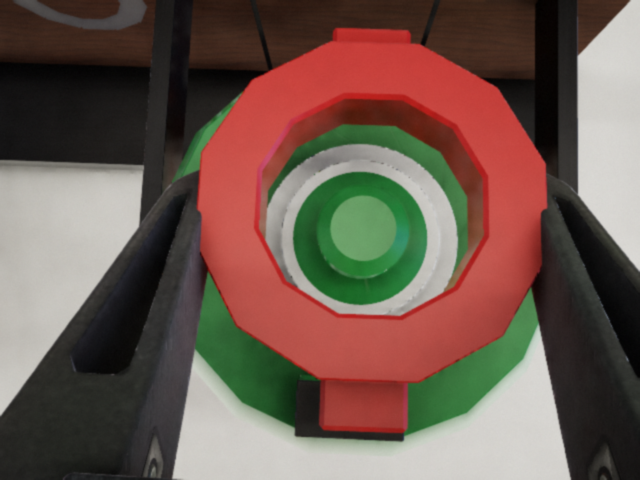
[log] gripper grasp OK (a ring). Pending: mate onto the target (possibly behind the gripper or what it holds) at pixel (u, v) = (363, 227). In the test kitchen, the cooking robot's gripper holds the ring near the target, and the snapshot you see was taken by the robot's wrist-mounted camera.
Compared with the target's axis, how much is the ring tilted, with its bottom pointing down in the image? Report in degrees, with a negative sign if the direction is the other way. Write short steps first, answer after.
Bottom at (366, 220)
10 mm back along its center line: (370, 207)
If it were straight, that would be at (369, 212)
The difference has a component of 5.0 px up in the image
At about 5.4 px/mm, that's 5.0 / 5.4 = 0.9 mm
Its top leans asin(0.9 / 10) = 5° that way, so its bottom points down in the image
So: +5

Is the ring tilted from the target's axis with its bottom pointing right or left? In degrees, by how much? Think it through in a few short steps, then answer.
Bottom at (366, 220)
10 mm back along its center line: (370, 207)
If it were straight, that would be at (369, 212)
The difference has a component of 0.9 px right
At about 5.48 px/mm, that's 0.9 / 5.48 = 0.2 mm
Its top leans asin(0.2 / 10) = 1° that way, so its bottom points left
So: Left, 1°
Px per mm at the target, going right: 4.7
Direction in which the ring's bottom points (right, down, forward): [0.00, 0.21, 0.98]

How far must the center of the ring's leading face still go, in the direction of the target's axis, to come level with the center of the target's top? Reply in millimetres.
Unclear when looking along the axis: about 0 to 14 mm. A side view would settle it.
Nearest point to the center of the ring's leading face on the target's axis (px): (365, 222)
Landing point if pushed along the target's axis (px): (364, 226)
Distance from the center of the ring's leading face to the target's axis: 0.3 mm
